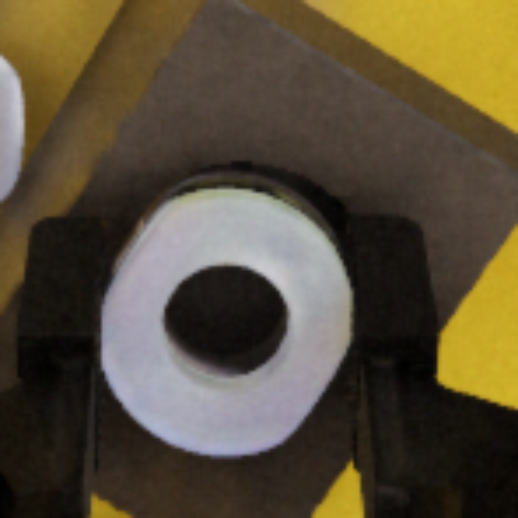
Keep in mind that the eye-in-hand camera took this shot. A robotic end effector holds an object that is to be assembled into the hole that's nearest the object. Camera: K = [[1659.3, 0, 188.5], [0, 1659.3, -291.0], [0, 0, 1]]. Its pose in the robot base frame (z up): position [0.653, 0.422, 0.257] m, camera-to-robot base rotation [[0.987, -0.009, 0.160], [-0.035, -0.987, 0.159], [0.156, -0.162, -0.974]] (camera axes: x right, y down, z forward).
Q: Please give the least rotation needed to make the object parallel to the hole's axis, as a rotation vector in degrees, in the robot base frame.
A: [7, 0, 1]
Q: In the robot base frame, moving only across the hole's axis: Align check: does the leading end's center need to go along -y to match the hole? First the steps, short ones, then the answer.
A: Move right ≈ 2.0 mm, along [0.98, 0.00, 0.18]
Move to the far side ≈ 4.0 mm, along [0.06, -0.95, -0.30]
y: 2.0 × 0.0 + 4.0 × -0.95 = -3.8 mm
So: Yes
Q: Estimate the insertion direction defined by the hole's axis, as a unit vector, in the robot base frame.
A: [0.17, 0.30, -0.94]
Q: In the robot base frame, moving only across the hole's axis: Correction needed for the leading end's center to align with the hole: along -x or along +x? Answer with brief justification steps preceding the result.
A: Move right ≈ 2.0 mm, along [0.98, 0.00, 0.18]
Move to the far side ≈ 4.0 mm, along [0.06, -0.95, -0.30]
x: 2.0 × 0.98 + 4.0 × 0.06 = 2.2 mm
So: +x
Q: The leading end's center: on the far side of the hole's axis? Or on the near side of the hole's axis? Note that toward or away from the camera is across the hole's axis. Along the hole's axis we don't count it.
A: Near side
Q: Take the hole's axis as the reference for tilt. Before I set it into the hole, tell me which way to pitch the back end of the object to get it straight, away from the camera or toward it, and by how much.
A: Away from the camera by 7°
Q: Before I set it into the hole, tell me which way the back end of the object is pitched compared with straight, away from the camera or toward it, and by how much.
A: Toward the camera by 7°
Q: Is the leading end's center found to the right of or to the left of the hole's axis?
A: Left
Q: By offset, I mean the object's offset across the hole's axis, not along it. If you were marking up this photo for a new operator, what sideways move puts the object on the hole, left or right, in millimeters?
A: Right, 2.0 mm
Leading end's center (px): (224, 292)
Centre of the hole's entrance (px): (242, 288)
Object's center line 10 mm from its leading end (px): (226, 329)
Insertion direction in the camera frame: [0.01, -0.15, 0.99]
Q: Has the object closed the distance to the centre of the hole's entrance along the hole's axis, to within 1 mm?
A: No
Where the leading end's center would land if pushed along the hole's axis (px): (223, 255)
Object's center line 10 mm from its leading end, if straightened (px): (226, 340)
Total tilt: 7°
